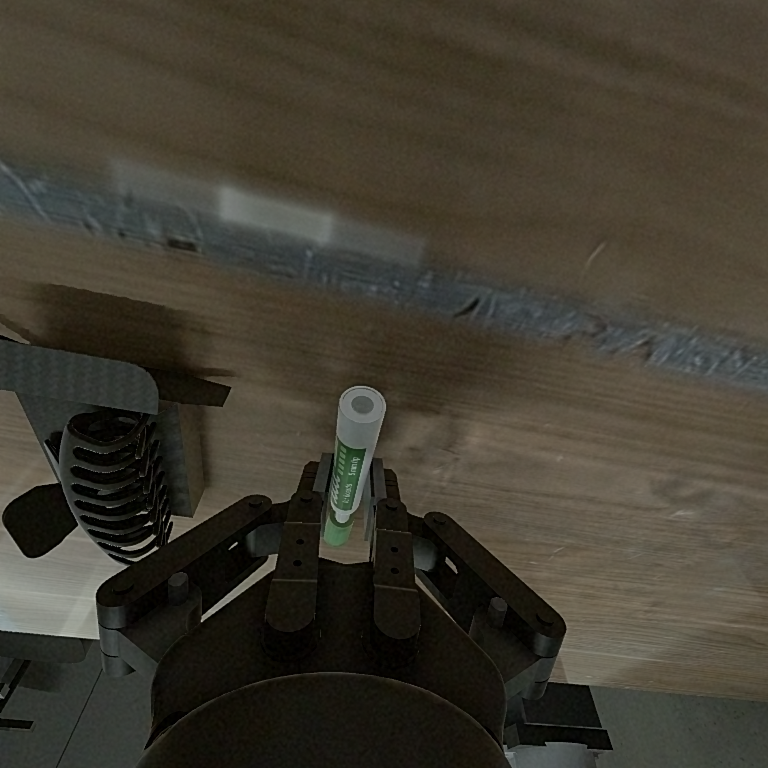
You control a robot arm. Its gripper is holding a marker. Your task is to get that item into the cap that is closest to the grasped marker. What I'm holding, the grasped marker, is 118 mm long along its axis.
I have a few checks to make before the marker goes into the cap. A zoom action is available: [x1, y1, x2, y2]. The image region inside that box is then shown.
[280, 460, 380, 560]
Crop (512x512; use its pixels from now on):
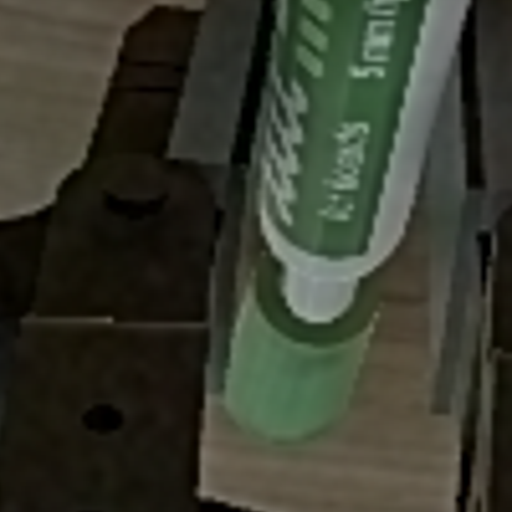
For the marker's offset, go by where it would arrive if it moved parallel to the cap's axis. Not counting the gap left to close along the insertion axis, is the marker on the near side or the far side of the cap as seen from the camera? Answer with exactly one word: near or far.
near
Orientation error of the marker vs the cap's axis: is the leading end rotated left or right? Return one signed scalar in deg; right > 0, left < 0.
3
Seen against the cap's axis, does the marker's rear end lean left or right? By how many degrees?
left, 3 deg
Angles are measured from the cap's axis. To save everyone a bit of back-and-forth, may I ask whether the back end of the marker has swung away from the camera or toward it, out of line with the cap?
Toward
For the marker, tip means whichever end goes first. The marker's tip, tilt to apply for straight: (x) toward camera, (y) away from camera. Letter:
x
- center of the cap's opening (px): (317, 286)
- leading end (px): (307, 315)
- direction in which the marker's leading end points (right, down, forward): [-0.15, 0.64, 0.75]
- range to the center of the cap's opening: 26.1 cm
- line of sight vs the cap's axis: 32 deg
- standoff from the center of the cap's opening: 2.3 mm
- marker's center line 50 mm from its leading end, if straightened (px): (394, 61)
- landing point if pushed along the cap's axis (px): (303, 325)
